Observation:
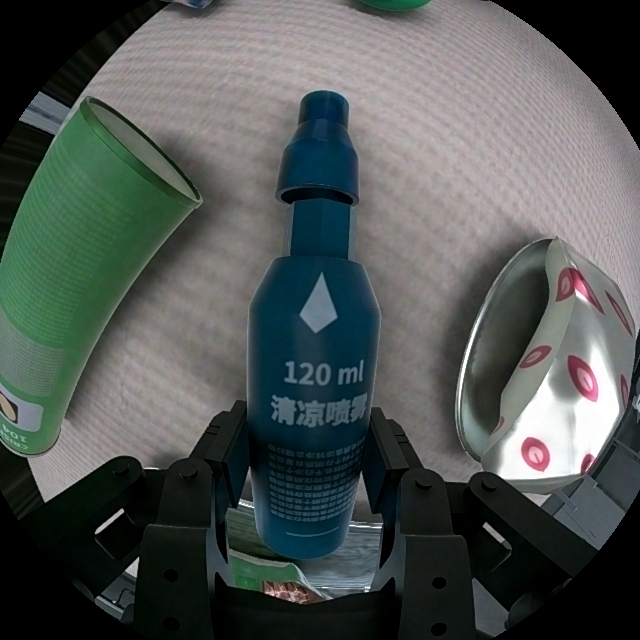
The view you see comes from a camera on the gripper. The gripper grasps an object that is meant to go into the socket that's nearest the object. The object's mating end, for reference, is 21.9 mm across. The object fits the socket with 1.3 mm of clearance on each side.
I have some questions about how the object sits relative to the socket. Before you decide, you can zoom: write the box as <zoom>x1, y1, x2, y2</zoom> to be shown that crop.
<zoom>150, 160, 480, 490</zoom>
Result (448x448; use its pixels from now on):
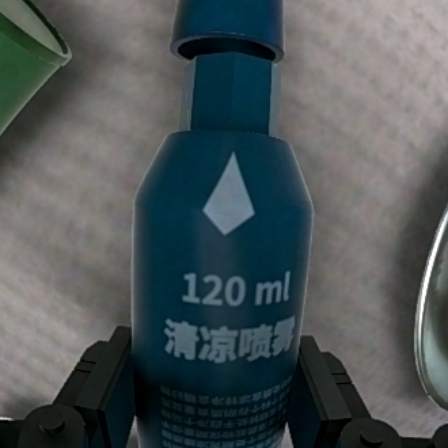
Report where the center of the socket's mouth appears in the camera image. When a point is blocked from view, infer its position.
(226, 53)
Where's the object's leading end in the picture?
(232, 70)
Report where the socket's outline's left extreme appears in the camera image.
(177, 51)
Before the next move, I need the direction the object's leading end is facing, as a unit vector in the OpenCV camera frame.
[0.07, -0.99, -0.08]
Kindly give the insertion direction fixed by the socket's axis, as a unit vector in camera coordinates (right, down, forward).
[0.07, -0.98, -0.18]
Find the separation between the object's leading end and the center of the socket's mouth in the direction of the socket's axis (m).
0.0050 m
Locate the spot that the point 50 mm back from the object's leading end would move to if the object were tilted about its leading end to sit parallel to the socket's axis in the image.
(219, 269)
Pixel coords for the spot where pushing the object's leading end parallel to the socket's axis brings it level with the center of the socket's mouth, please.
(234, 51)
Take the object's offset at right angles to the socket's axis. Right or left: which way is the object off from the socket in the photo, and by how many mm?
Right, 1.9 mm
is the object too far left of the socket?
no
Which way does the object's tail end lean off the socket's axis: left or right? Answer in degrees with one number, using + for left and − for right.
0
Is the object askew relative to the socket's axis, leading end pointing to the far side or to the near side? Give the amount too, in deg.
far side, 6°
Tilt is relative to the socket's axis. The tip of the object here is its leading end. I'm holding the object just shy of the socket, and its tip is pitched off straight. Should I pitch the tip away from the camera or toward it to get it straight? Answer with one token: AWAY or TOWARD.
TOWARD
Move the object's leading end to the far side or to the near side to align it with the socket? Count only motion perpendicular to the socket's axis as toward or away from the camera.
far side
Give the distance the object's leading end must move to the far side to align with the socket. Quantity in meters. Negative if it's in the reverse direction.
0.0025
